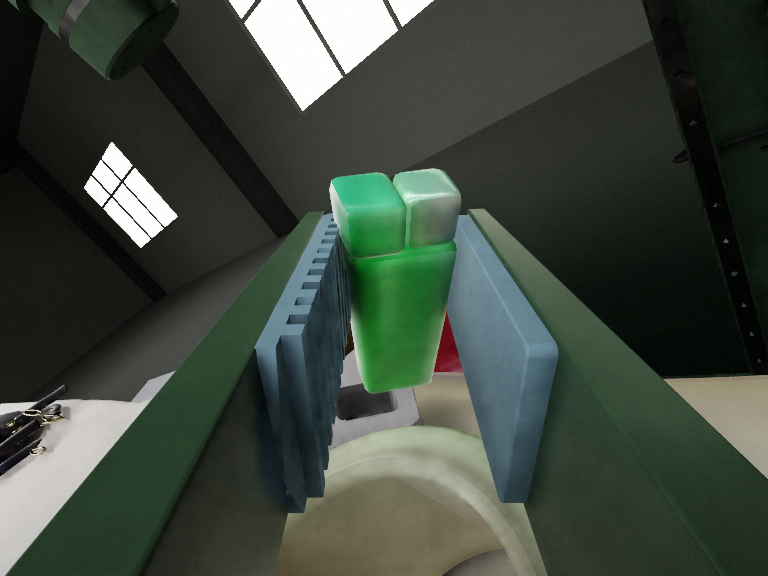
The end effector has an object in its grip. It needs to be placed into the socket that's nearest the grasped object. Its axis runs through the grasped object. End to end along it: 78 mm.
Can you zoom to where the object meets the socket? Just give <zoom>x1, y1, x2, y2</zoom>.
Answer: <zoom>270, 180, 550, 460</zoom>
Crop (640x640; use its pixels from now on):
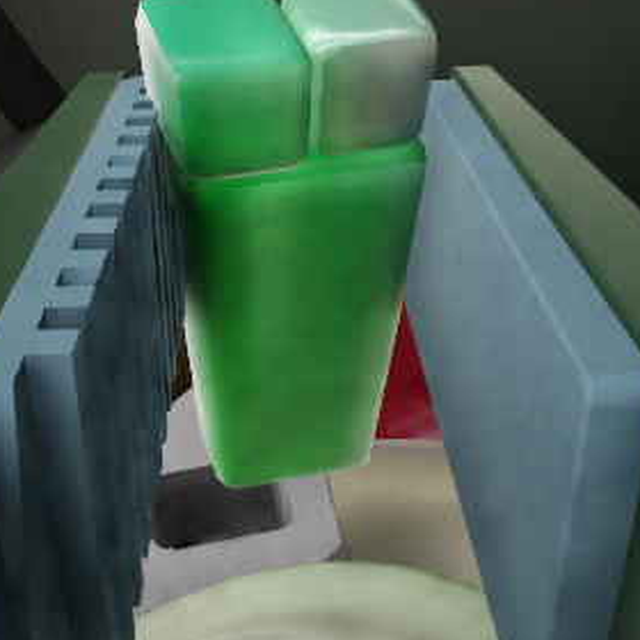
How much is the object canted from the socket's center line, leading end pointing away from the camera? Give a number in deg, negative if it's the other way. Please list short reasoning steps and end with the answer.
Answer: If it were straight, the object would be seen about 23° from end-on
It's seen about 23° from end-on
Its back end leans 23 - 23 = 0°
Final answer: 0
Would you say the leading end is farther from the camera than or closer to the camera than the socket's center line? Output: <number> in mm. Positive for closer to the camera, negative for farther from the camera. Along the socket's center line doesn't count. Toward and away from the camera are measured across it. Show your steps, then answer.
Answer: Leading end at (284, 451), socket at (214, 502)
Gap along the axis ≈ 28.0 mm
Pushed straight in, it lands at (292, 518)
Its miss has a component of 34.0 px closer to the camera
Scale that way ≈ 5.82 px/mm
Offset = 34.0 / 5.82 = 5.8 mm
Final answer: +5.8
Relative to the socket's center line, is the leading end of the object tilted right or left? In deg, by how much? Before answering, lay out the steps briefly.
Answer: Leading end at (284, 451)
50 mm back along its center line: (296, 243)
If it were straight, that would be at (259, 241)
The difference has a component of 35.5 px right
At about 10.37 px/mm, that's 35.5 / 10.37 = 3.4 mm
Its back end leans asin(3.4 / 50) = 4° that way, so its leading end points left
Final answer: left, 4°
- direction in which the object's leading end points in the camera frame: [0.00, 0.58, 0.81]
